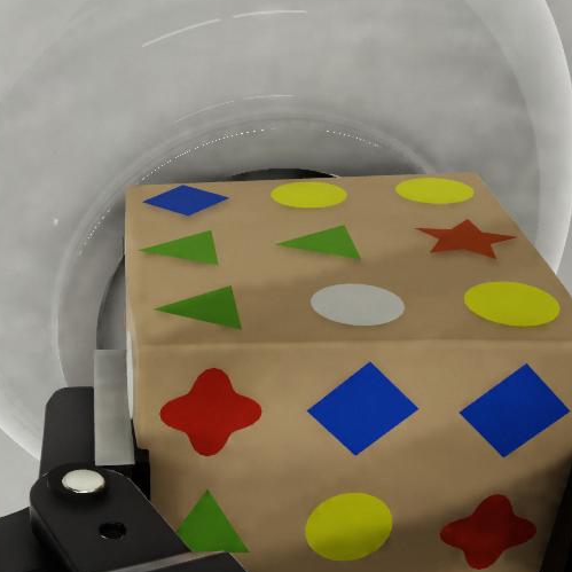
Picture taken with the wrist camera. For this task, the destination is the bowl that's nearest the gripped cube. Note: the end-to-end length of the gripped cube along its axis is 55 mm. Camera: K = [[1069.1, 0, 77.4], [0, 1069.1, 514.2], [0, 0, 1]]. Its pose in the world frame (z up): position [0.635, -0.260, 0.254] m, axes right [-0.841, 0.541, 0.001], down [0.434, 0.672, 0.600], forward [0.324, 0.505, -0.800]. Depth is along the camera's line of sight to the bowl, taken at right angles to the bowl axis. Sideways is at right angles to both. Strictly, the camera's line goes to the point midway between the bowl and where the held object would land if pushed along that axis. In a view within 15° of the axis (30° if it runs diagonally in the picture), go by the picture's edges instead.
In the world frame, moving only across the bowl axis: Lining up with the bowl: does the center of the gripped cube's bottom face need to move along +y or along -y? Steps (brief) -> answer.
Move right ≈ -3.4 mm, along [-0.98, 0.19, 0.00]
Move to the far side ≈ 3.5 mm, along [0.19, 0.98, 0.00]
y: -3.4 × 0.19 + 3.5 × 0.98 = 2.8 mm
=> +y
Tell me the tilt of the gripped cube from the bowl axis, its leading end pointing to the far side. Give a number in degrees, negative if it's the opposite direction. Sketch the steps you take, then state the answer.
If it were straight, the gripped cube would be seen about 29° from end-on
It's seen about 29° from end-on
Its rear end leans 29 - 29 = 0°
=> 0
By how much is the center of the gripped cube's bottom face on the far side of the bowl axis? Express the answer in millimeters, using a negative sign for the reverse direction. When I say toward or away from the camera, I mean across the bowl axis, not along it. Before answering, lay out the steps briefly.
Leading end at (285, 332), bowl at (266, 336)
Gap along the axis ≈ 7.1 mm
Pushed straight on, it lands at (279, 313)
Its miss has a component of 17.4 px to the near side
Scale that way ≈ 5.03 px/mm
Offset = 17.4 / 5.03 = 3.5 mm
=> -3.5
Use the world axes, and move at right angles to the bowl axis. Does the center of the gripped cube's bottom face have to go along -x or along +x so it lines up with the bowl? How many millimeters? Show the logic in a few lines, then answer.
Move right ≈ -3.4 mm, along [-0.98, 0.19, 0.00]
Move to the far side ≈ 3.5 mm, along [0.19, 0.98, 0.00]
x: -3.4 × -0.98 + 3.5 × 0.19 = 4.0 mm
=> 4.0 mm +x
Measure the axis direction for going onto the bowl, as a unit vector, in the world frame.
[0.00, 0.00, -1.00]
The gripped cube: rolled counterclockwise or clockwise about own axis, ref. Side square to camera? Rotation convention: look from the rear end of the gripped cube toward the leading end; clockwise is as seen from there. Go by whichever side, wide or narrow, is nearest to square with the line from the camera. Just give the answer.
Clockwise
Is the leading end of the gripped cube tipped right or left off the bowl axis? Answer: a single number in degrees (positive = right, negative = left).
1
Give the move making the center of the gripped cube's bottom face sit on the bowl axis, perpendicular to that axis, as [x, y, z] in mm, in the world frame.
[4.0, 2.8, 0.0]
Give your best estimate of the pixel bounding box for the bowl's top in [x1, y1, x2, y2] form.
[58, 129, 479, 502]
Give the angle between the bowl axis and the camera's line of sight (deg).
29
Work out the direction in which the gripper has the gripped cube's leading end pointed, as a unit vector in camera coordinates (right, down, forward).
[0.01, -0.60, 0.80]
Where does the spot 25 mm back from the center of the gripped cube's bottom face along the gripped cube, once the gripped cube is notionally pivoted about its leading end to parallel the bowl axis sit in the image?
(311, 409)
